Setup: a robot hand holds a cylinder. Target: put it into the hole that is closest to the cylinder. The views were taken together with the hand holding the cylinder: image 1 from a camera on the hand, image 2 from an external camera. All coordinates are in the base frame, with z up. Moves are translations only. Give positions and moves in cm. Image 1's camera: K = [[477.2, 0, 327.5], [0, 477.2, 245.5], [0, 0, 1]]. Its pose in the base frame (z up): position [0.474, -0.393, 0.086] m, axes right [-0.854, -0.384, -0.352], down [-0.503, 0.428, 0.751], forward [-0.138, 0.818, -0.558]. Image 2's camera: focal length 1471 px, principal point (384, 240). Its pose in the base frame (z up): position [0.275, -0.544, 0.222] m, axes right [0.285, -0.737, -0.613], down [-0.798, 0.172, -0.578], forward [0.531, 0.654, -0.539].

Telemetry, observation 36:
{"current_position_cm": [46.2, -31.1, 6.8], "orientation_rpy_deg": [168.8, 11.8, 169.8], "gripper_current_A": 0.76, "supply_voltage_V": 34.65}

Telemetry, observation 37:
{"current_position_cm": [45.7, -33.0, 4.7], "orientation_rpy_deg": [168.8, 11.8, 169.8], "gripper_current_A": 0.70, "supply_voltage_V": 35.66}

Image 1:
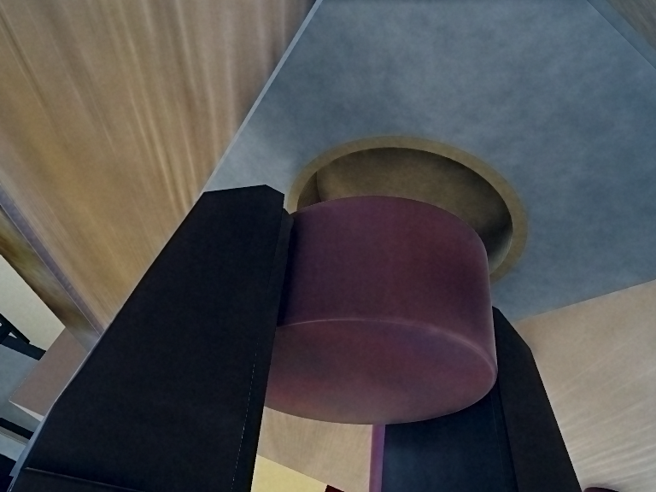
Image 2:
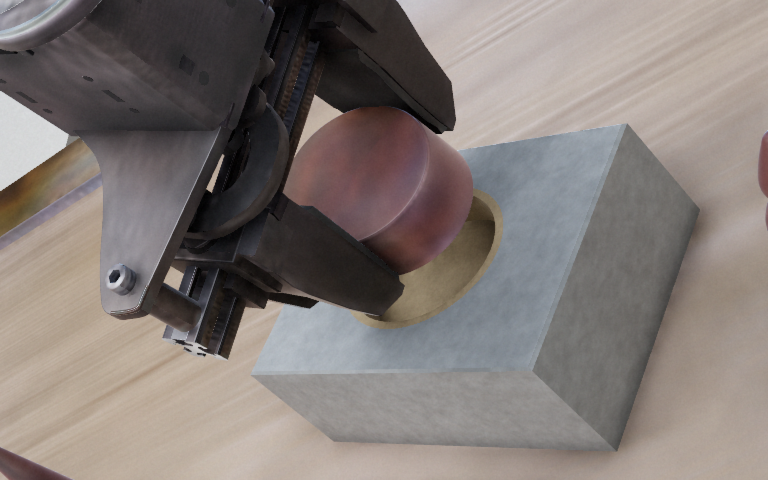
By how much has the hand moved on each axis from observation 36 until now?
[-0.5, -1.9, -2.1]
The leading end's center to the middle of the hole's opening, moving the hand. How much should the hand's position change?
[-0.4, 0.3, -1.3]
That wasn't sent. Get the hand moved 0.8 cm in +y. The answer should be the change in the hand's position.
[0.0, 0.8, 0.0]
